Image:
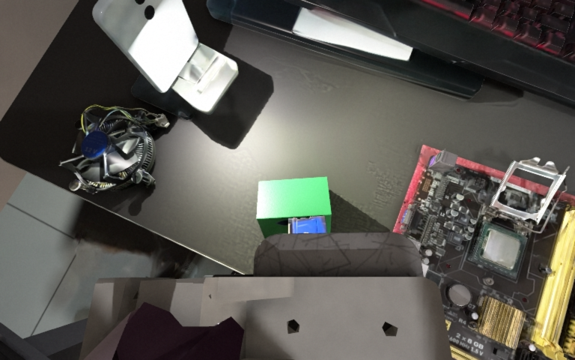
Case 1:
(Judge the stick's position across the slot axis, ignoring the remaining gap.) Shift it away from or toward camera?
Away

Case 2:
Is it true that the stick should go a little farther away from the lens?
Yes

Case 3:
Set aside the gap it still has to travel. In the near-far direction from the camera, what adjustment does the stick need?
Move it farther from the camera.

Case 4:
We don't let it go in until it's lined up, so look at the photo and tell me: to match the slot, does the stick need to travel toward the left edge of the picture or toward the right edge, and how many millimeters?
Toward the left edge, 9.4 mm

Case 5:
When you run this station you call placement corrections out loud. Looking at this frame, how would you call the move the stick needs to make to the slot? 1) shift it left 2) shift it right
1

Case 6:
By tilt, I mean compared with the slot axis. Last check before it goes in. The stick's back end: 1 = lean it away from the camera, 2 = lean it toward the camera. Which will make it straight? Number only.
1

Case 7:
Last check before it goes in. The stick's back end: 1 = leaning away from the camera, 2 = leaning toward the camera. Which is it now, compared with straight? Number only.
2

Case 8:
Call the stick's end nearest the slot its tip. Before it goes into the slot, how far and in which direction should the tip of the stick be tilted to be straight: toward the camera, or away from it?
14° toward the camera
